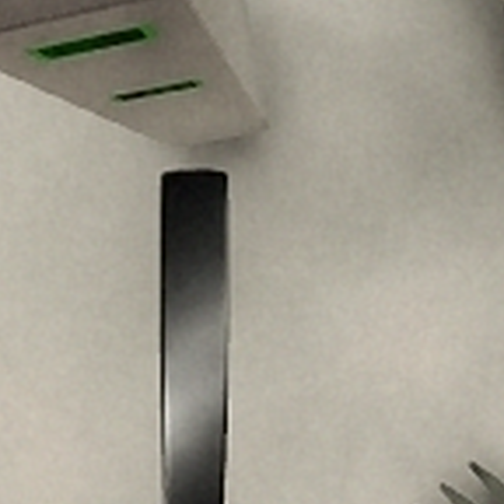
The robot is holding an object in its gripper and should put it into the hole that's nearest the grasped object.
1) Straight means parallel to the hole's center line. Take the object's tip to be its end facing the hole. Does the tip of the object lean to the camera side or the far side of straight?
It leans to the camera side, by 12°.
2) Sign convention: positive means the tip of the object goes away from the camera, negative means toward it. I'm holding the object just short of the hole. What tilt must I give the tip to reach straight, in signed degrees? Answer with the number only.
12
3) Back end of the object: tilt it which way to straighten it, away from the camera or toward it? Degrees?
Toward the camera, 12°
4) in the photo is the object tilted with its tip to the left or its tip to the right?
right
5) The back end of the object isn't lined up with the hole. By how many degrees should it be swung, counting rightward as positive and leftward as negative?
+9°
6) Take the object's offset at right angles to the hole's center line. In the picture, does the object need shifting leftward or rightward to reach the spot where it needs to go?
It needs shifting leftward.
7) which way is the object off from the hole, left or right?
right
